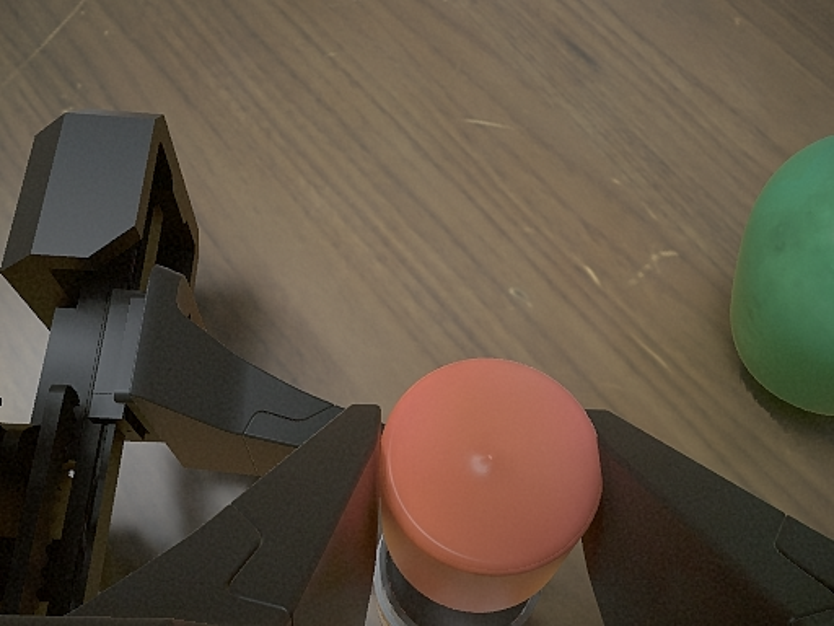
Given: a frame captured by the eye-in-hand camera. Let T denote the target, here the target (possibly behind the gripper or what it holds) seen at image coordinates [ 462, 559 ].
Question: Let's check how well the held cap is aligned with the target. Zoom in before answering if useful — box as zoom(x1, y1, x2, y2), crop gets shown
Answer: zoom(280, 276, 630, 626)
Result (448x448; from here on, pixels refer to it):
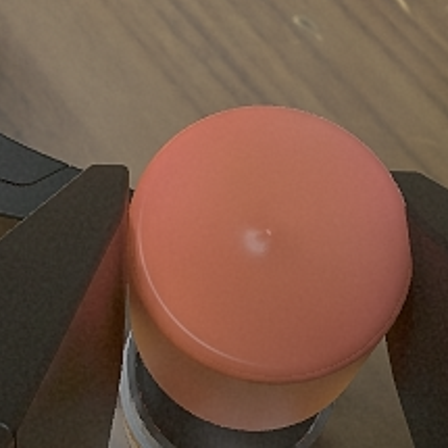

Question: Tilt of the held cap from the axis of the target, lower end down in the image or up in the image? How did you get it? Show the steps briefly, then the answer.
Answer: Lower end at (250, 303)
20 mm back along its center line: (266, 247)
If it were straight, that would be at (271, 268)
The difference has a component of 20.6 px up in the image
At about 10.4 px/mm, that's 20.6 / 10.4 = 2.0 mm
Its tail end leans asin(2.0 / 20) = 6° that way, so its lower end points down in the image
Answer: down

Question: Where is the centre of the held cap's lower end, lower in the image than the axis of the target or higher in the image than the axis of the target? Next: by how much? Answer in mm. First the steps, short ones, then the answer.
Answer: Lower end at (250, 303), target at (233, 362)
Gap along the axis ≈ 4.3 mm
Pushed straight on, it lands at (246, 310)
Its miss has a component of 52.4 px up in the image
Scale that way ≈ 8.85 px/mm
Offset = 52.4 / 8.85 = 5.9 mm
Answer: higher, 5.9 mm

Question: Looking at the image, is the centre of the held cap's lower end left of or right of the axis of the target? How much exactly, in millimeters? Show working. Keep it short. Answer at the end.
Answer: Lower end at (250, 303), target at (233, 362)
Gap along the axis ≈ 4.3 mm
Pushed straight on, it lands at (246, 310)
Its miss has a component of 14.0 px right
Scale that way ≈ 8.57 px/mm
Offset = 14.0 / 8.57 = 1.6 mm
Answer: right, 1.6 mm
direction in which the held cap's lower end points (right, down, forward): [-0.01, 0.49, 0.87]
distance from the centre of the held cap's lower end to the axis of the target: 6.1 mm
